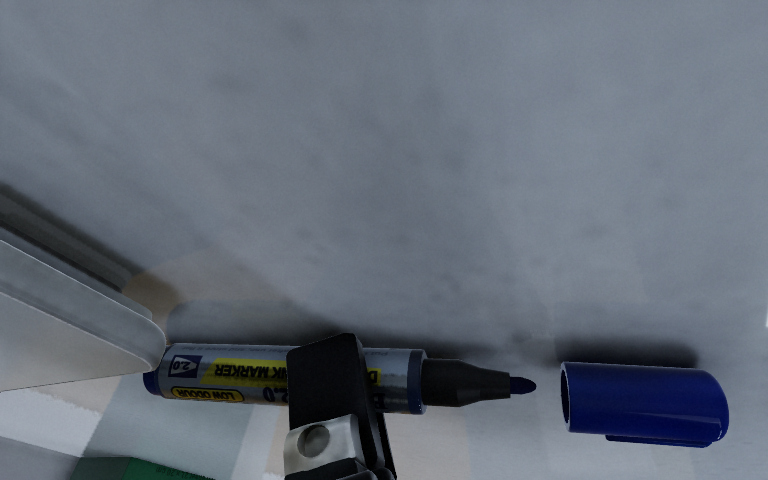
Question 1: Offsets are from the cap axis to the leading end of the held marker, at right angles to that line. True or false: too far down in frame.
False

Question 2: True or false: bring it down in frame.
True

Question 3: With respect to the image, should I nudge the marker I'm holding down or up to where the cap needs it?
down
